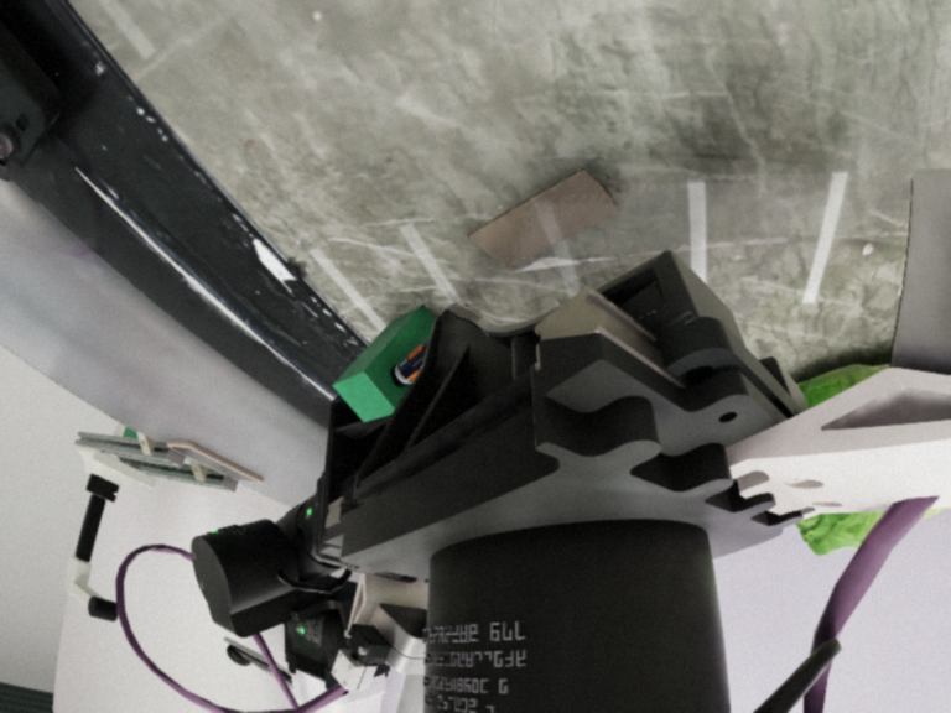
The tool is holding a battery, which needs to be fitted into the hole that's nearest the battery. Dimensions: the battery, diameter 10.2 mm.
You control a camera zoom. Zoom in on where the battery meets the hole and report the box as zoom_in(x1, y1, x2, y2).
zoom_in(360, 320, 490, 450)
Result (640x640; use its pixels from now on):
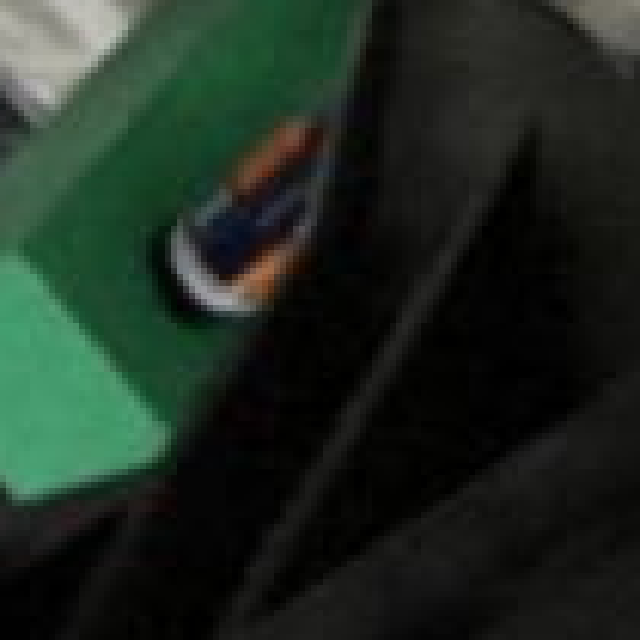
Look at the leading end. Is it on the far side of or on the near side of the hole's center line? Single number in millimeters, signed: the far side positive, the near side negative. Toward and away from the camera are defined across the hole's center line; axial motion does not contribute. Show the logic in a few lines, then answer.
Leading end at (219, 260), hole at (196, 270)
Gap along the axis ≈ 2.6 mm
Pushed straight in, it lands at (200, 267)
Its miss has a component of 4.6 px to the far side
Scale that way ≈ 8.52 px/mm
Offset = 4.6 / 8.52 = 0.5 mm
Answer: 0.5
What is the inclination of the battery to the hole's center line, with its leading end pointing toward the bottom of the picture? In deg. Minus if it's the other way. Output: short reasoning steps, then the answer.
Leading end at (219, 260)
10 mm back along its center line: (279, 212)
If it were straight, that would be at (293, 232)
The difference has a component of 24.1 px toward the top of the picture
At about 11.94 px/mm, that's 24.1 / 11.94 = 2.0 mm
Its rear end leans asin(2.0 / 10) = 12° that way, so its leading end points toward the bottom of the picture
Answer: 12
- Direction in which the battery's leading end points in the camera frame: [-0.61, 0.43, 0.66]
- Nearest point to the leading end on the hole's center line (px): (215, 263)
